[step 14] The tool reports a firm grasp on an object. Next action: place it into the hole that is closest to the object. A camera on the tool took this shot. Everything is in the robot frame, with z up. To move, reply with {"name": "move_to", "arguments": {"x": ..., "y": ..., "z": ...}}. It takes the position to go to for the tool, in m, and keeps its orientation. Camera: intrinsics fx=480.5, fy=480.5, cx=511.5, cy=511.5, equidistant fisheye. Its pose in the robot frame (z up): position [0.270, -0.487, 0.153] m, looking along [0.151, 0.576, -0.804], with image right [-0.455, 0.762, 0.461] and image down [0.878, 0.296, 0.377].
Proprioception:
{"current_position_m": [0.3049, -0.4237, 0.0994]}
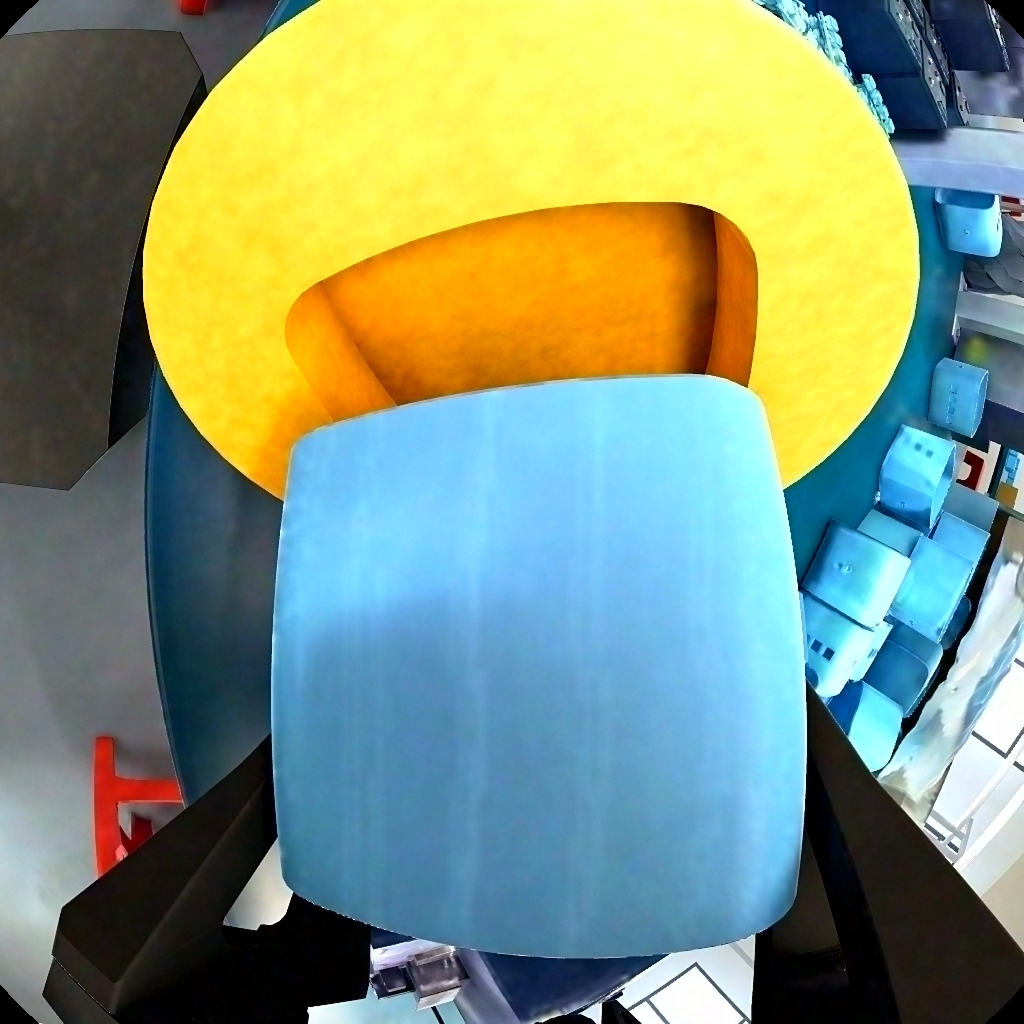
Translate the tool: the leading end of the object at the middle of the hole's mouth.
{"name": "move_to", "arguments": {"x": 0.2919, "y": -0.4301, "z": 0.0968}}

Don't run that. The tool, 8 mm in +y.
{"name": "move_to", "arguments": {"x": 0.3049, "y": -0.4157, "z": 0.0994}}
